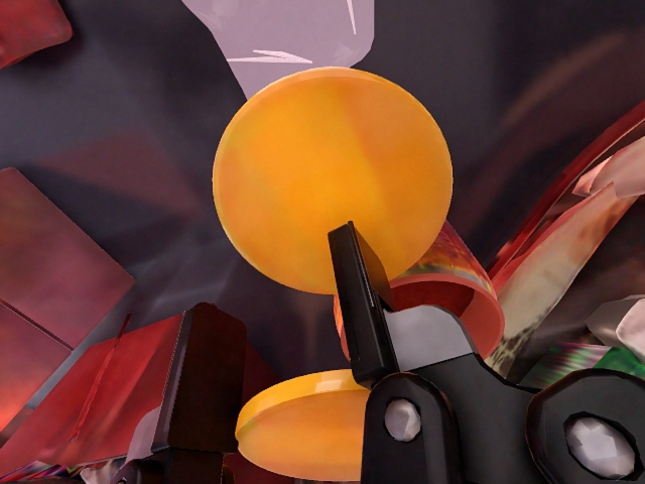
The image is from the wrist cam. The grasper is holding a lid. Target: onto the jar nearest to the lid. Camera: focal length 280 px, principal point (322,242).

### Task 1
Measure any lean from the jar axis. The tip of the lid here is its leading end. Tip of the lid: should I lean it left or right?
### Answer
Right.

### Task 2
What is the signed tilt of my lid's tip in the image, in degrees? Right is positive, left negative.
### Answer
-1.7°

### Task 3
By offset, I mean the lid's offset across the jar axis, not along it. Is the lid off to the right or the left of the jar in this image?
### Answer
The left

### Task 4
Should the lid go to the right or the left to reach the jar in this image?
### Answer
The right

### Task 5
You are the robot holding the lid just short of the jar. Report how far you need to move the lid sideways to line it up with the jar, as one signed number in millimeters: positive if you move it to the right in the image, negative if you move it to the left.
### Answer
+28.0 mm

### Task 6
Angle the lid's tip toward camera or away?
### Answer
away

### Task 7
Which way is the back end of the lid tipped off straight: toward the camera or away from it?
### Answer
The back end is tipped away from the camera.

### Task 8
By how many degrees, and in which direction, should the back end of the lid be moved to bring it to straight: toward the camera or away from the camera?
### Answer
4.8°, toward the camera
